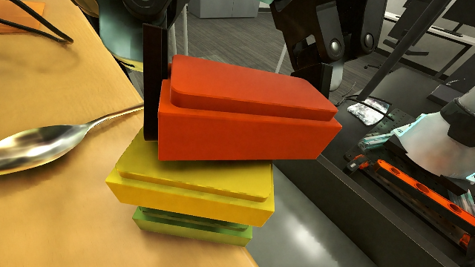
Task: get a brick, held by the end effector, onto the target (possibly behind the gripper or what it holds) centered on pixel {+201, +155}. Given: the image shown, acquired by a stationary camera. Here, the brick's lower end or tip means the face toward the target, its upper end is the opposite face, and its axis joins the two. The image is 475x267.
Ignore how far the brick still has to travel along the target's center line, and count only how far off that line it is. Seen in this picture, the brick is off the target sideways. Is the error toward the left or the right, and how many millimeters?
Toward the right, 14.5 mm

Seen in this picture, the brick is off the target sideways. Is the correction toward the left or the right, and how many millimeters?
Toward the left, 14.5 mm

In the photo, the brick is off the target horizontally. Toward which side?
The right side

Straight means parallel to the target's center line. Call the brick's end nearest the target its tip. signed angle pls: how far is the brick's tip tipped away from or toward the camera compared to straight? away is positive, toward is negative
-6°

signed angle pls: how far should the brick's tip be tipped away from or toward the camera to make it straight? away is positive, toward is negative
+6°

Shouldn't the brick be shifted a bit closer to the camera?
Yes

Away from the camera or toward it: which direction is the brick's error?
Away from the camera.

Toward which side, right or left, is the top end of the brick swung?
right

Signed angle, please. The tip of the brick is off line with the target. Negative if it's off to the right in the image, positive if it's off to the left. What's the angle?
6°

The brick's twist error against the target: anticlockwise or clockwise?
The twist error is anticlockwise.

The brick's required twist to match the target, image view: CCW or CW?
CW
